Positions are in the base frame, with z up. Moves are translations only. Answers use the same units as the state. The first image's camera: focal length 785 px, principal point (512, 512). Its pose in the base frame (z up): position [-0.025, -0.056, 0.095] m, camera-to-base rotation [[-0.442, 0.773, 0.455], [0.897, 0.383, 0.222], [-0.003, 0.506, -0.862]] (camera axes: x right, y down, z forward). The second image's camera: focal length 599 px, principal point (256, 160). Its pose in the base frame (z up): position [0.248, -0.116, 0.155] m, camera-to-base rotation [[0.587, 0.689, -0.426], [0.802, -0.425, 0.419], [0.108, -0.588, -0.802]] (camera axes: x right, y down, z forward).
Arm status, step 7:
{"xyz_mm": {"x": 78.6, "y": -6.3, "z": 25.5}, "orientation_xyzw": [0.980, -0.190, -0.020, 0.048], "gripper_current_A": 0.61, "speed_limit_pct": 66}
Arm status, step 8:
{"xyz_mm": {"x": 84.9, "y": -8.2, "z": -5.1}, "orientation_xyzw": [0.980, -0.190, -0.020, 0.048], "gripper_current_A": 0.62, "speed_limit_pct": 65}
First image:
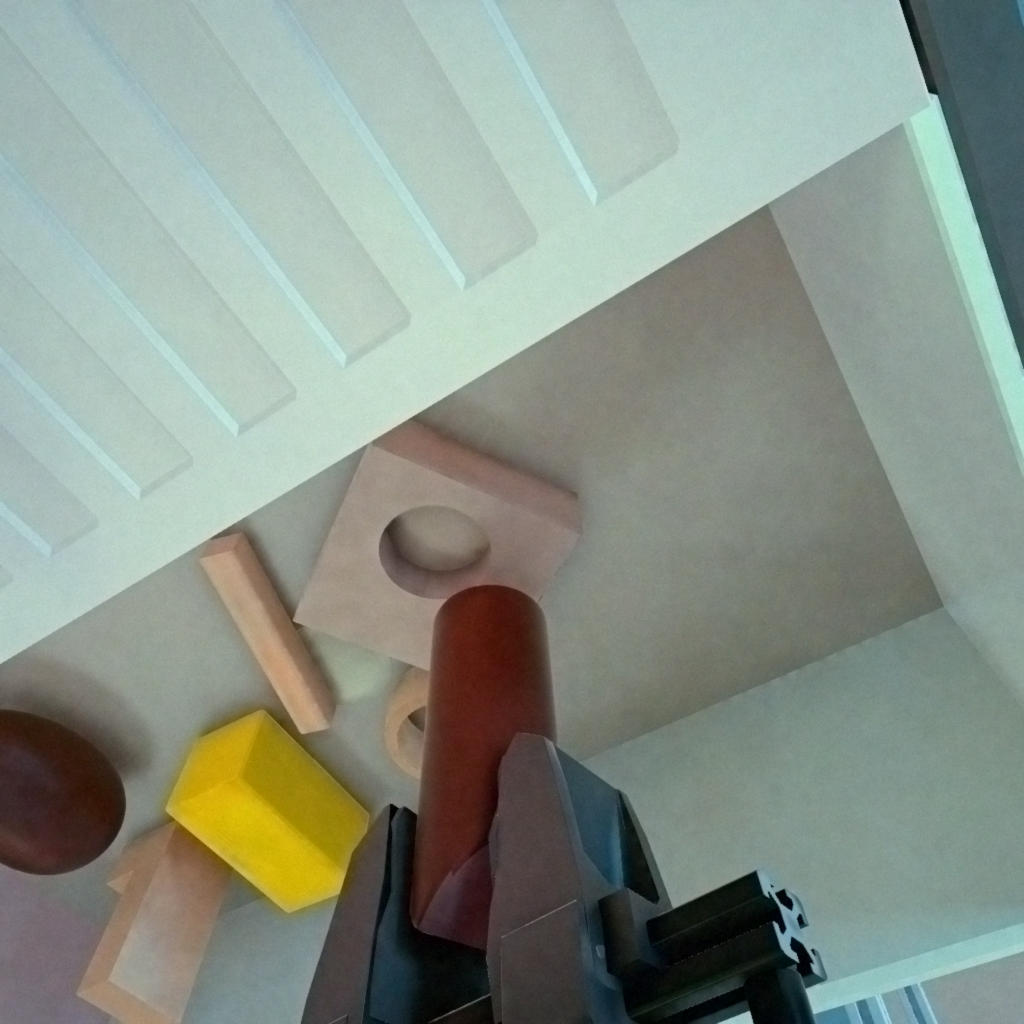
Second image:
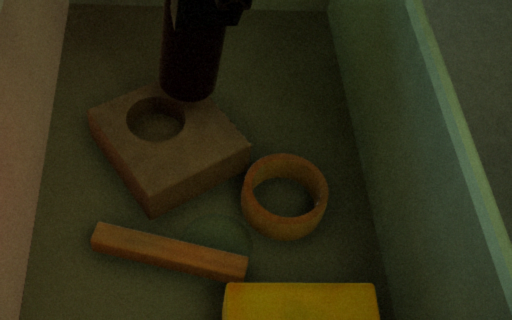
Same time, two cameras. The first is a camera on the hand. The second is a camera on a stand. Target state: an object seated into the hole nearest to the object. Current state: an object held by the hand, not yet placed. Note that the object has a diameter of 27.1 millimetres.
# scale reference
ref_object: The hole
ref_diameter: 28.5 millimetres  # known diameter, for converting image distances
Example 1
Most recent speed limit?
65%
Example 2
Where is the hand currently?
{"x": 84.9, "y": -8.2, "z": -5.1}
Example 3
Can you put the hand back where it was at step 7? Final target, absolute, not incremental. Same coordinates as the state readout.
{"x": 78.6, "y": -6.3, "z": 25.5}
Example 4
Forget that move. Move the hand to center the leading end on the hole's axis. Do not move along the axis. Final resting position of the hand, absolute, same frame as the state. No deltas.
{"x": 83.6, "y": -24.8, "z": -5.1}
